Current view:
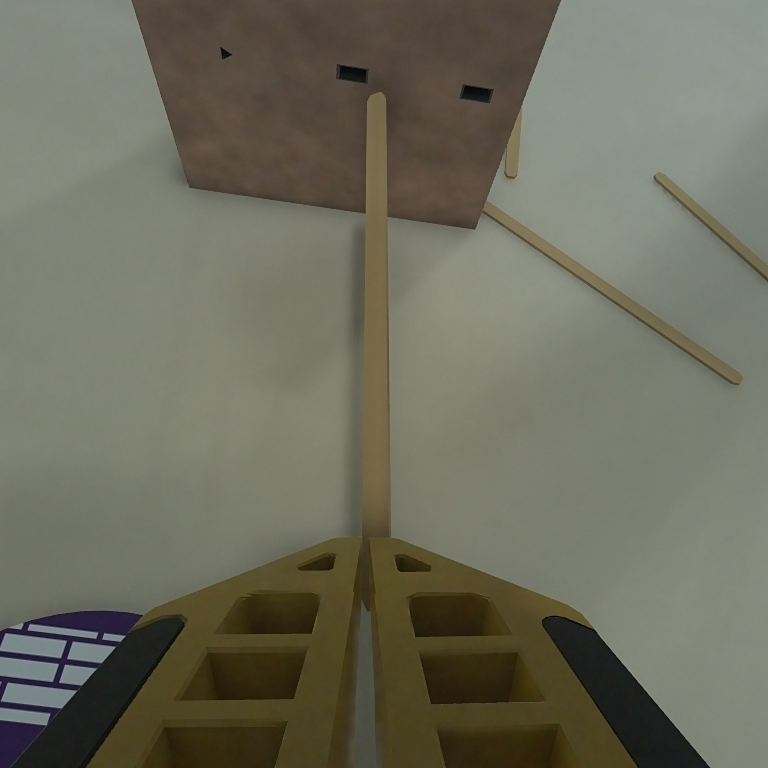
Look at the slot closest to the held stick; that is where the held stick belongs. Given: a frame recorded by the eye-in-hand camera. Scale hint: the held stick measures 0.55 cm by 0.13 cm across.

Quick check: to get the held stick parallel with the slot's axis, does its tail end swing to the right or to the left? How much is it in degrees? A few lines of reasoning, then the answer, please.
Leading end at (376, 95)
50 mm back along its center line: (376, 227)
If it were straight, that would be at (356, 224)
The difference has a component of 20.2 px to the right
At about 3.97 px/mm, that's 20.2 / 3.97 = 5.1 mm
Its tail end leans asin(5.1 / 50) = 6° that way, so its leading end points to the left
Answer: 6° left

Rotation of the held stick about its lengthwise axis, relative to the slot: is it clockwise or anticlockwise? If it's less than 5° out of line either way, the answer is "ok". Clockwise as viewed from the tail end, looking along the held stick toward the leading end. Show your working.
Across its leading end, its midline runs from (369, 98) to (384, 92)
Matched to the slot, that would run from (368, 94) to (384, 96)
So it's rolled about 27° anticlockwise
Answer: anticlockwise

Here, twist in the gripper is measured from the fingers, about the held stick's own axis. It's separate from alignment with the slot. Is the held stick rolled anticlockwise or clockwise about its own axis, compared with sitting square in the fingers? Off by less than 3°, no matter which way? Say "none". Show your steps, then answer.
Across its leading end, its midline runs from (369, 98) to (384, 92)
Square in the fingers, that would run from (368, 95) to (384, 95)
So it's rolled about 23° anticlockwise
Answer: anticlockwise

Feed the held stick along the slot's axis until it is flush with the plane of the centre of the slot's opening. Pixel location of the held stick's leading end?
(379, 76)
